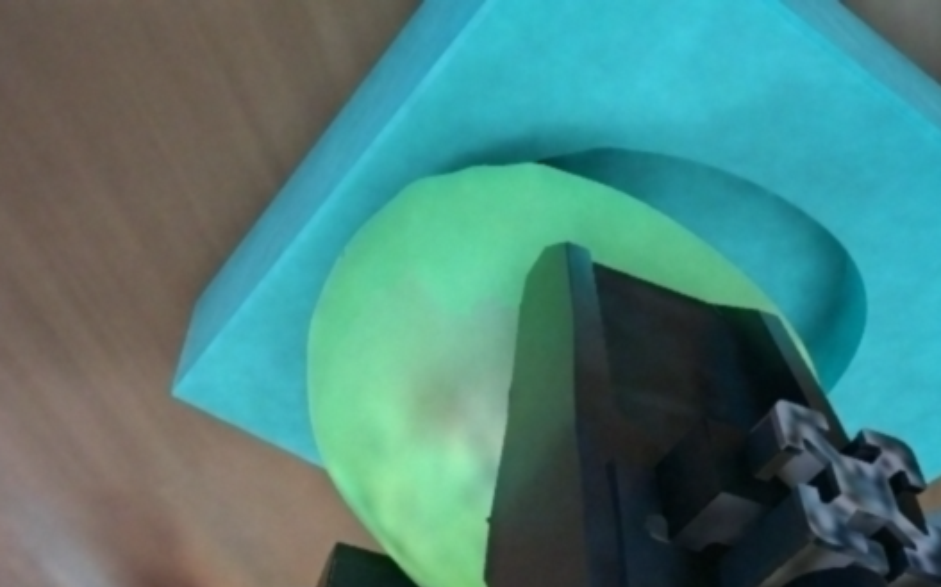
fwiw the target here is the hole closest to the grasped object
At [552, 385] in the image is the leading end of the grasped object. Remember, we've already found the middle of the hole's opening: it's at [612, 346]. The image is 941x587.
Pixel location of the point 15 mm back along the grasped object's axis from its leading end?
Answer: [518, 456]
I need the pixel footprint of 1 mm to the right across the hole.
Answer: 7.2
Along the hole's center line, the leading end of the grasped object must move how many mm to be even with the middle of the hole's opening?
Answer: 14.3 mm
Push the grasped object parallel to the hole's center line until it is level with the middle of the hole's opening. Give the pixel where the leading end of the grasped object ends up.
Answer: [546, 312]
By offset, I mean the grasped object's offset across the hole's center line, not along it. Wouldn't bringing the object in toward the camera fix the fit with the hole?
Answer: No
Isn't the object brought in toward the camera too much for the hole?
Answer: Yes
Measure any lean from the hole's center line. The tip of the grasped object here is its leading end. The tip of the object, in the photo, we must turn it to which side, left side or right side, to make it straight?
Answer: left
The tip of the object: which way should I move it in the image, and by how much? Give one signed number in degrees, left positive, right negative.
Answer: 18°
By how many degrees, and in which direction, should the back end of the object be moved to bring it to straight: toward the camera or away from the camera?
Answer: 11°, away from the camera
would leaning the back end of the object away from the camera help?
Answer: yes
